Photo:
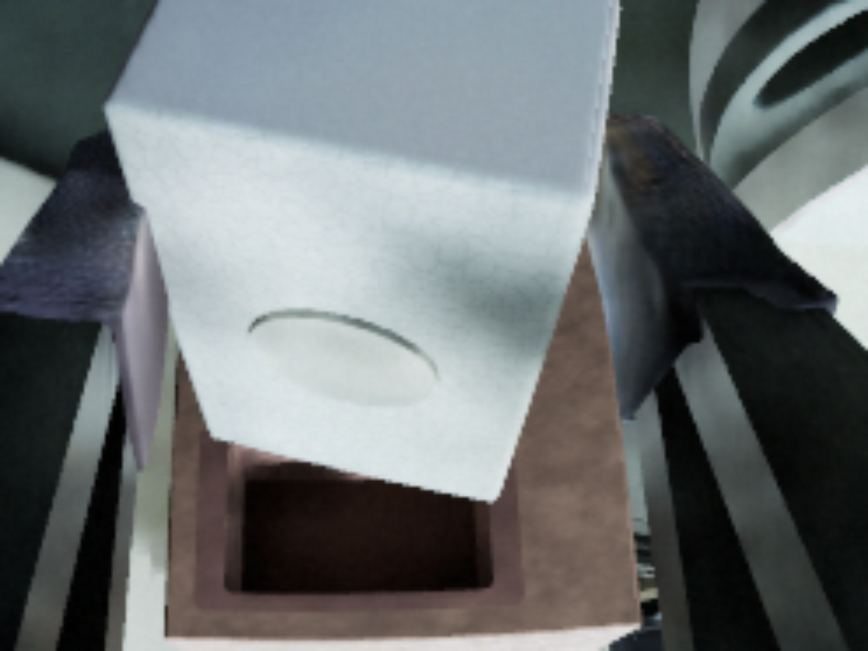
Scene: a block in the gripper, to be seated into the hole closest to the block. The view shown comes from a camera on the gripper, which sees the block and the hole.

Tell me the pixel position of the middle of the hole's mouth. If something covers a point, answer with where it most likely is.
[357, 517]
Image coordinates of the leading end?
[370, 398]
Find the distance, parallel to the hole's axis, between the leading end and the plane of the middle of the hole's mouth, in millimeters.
Hard to tell from nearly end-on: roughly 17 to 35 mm. A side view would help.
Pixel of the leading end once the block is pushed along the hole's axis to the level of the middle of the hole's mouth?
[370, 461]
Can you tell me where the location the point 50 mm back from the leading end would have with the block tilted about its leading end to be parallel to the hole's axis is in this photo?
[369, 226]
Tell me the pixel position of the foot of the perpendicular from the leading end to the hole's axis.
[354, 464]
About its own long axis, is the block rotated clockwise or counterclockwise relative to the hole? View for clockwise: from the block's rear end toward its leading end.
clockwise
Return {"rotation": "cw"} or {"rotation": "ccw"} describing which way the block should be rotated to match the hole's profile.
{"rotation": "ccw"}
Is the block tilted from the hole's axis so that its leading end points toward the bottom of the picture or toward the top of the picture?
down
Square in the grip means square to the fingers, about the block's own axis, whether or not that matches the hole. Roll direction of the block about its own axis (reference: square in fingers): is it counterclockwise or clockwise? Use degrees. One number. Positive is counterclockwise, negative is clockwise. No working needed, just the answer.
-15.0
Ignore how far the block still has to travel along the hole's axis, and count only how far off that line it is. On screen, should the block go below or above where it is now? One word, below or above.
below
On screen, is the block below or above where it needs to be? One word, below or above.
above
